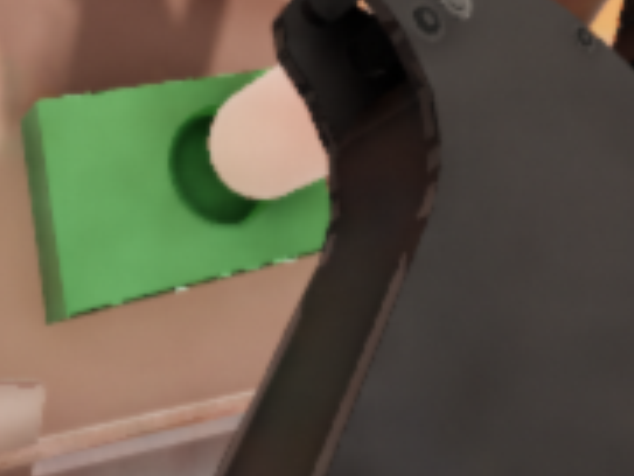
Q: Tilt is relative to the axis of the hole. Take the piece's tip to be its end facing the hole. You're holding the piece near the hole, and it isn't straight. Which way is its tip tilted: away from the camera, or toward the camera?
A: toward

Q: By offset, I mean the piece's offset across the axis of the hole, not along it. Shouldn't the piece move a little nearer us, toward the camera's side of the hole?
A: Yes

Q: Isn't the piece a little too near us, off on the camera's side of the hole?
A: No

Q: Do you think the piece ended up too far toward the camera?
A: No
